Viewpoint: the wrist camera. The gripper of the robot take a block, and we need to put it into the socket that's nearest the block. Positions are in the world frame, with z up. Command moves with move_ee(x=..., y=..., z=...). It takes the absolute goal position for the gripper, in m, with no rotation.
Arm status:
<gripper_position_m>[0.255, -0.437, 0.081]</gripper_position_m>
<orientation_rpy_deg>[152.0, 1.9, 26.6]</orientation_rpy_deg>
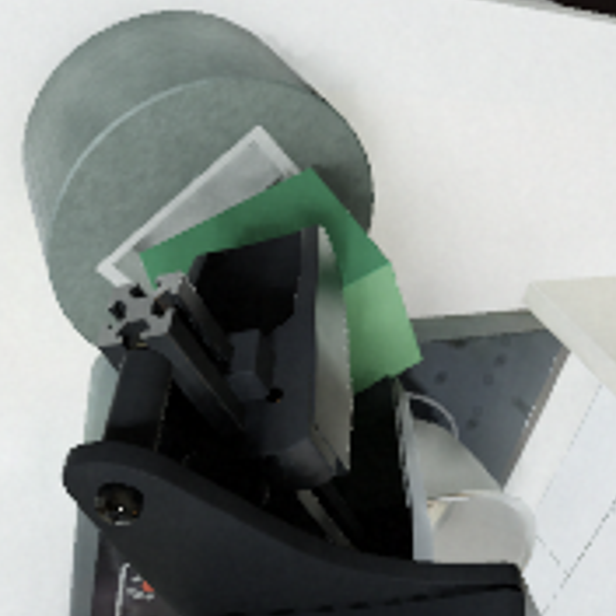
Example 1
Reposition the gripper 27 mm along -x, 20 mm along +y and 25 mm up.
move_ee(x=0.228, y=-0.417, z=0.106)
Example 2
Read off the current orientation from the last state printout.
[152.0, 1.9, 26.6]
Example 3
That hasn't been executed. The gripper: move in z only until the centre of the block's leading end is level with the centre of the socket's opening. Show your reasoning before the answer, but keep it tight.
Now at [0.255, -0.437, 0.081]
Move by [0.000, 0.000, -0.010]
x: 0.255 + 0.000 = 0.255
y: -0.437 + 0.000 = -0.437
z: 0.081 - 0.010 = 0.071
Answer: move_ee(x=0.255, y=-0.437, z=0.071)
